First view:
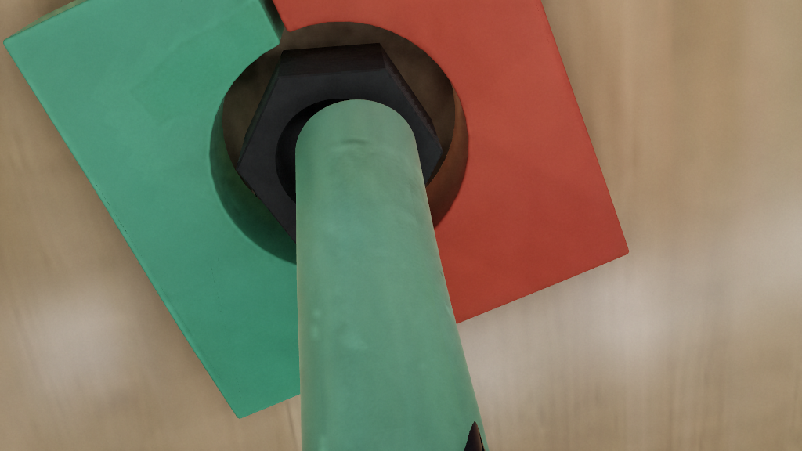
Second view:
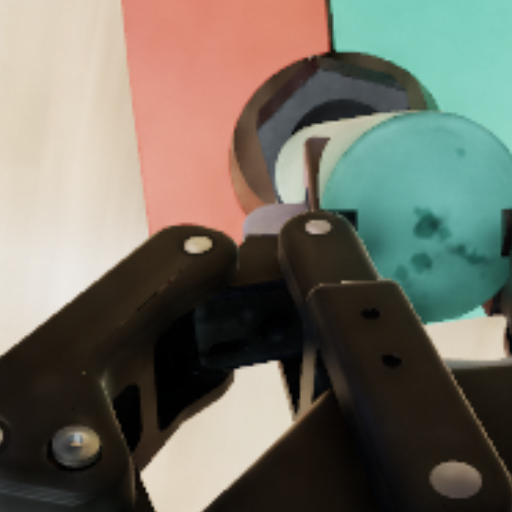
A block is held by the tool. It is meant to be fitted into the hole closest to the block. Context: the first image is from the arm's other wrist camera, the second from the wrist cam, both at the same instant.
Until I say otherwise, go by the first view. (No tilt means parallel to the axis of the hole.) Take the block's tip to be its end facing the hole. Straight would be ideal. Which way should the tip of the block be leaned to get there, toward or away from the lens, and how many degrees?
Away from the lens, 14°
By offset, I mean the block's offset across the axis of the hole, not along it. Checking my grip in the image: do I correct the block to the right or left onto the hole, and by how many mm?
Left, 5.2 mm
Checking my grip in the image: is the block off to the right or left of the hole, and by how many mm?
Right, 5.2 mm
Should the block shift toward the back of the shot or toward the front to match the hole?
Toward the back
